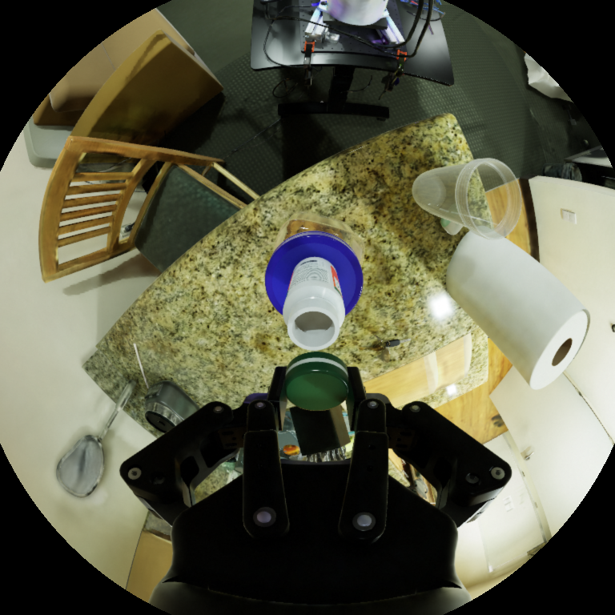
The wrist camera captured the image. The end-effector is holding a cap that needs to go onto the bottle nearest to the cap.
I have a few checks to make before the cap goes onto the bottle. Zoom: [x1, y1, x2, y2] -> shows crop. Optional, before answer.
[250, 270, 400, 420]
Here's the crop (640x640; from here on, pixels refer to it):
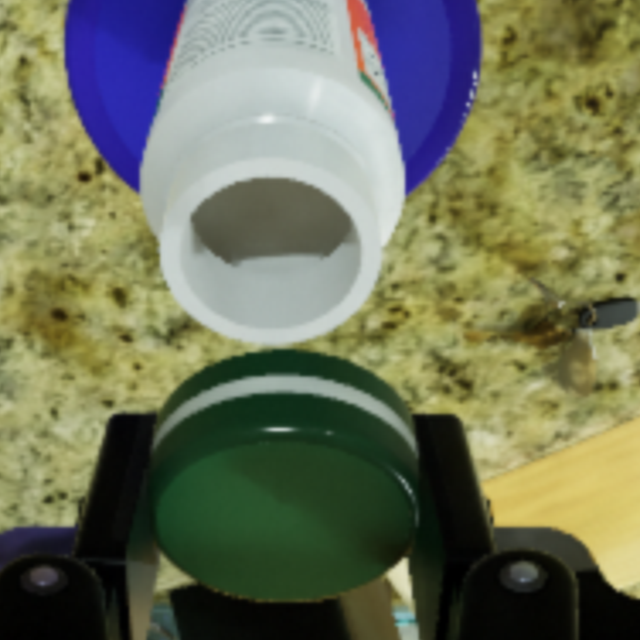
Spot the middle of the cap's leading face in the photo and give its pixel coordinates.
(285, 447)
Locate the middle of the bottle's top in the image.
(270, 257)
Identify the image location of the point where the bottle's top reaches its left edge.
(158, 255)
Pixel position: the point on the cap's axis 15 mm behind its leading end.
(283, 527)
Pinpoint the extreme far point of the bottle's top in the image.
(269, 344)
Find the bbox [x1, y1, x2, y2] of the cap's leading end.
[153, 349, 416, 529]
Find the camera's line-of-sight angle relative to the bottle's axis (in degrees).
34 degrees
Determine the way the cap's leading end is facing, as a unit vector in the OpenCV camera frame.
[0.05, -0.50, 0.87]
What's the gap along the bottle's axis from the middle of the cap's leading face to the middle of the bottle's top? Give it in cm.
3.56 cm
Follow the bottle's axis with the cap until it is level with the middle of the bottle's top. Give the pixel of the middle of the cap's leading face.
(285, 302)
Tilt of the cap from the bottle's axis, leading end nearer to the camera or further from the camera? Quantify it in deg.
Nearer, 2 degrees
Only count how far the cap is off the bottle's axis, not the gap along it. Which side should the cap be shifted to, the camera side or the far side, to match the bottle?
The camera side, 9.5 mm.
